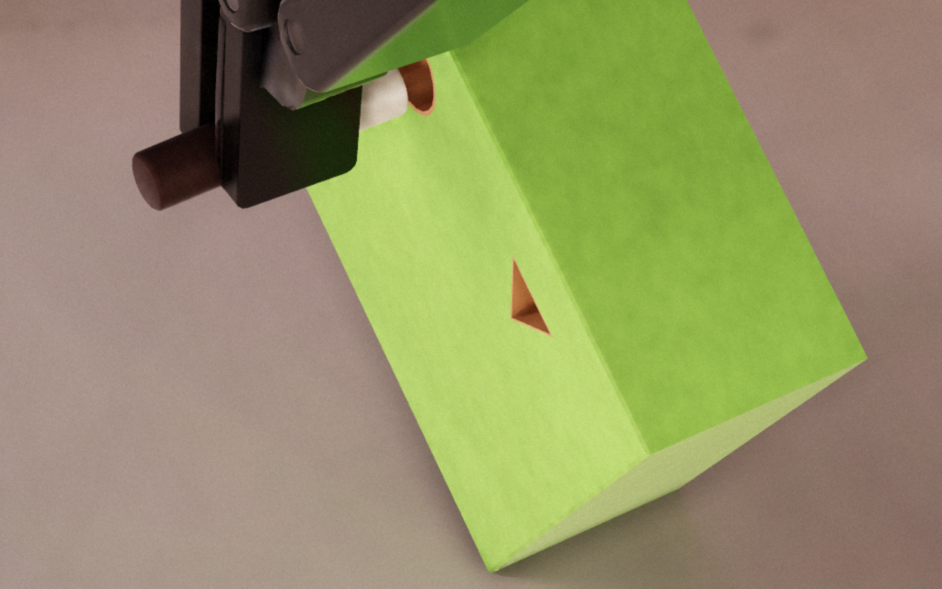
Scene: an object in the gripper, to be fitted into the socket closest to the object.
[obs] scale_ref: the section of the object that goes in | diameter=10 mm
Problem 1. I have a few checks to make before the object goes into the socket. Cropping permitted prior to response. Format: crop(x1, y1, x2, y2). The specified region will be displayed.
crop(330, 0, 550, 220)
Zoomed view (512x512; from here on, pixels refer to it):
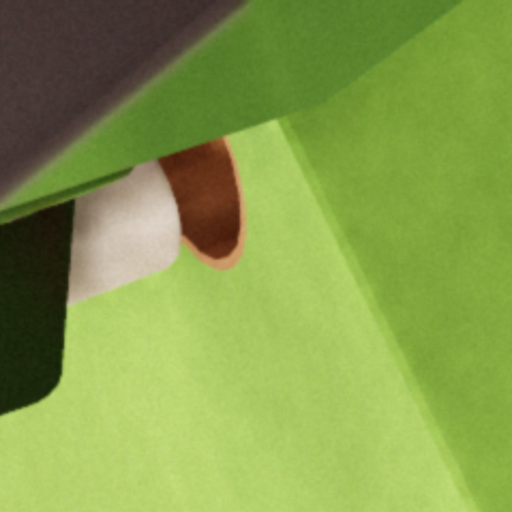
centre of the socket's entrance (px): (185, 154)
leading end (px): (148, 197)
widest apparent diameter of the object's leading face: 145 px
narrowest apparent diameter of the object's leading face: 55 px
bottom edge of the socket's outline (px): (224, 259)
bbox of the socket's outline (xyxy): [131, 47, 240, 259]
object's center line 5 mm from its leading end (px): (85, 220)
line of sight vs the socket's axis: 68.4°
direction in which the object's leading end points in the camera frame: [0.85, -0.36, 0.38]
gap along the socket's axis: 2.7 mm
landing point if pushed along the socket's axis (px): (183, 184)
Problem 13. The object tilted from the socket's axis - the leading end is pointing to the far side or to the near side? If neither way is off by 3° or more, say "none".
none
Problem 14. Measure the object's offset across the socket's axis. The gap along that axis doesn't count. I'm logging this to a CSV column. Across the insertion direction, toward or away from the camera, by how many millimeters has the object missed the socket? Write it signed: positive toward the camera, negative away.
-2.2
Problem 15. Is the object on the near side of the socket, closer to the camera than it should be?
No
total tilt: 1.4°
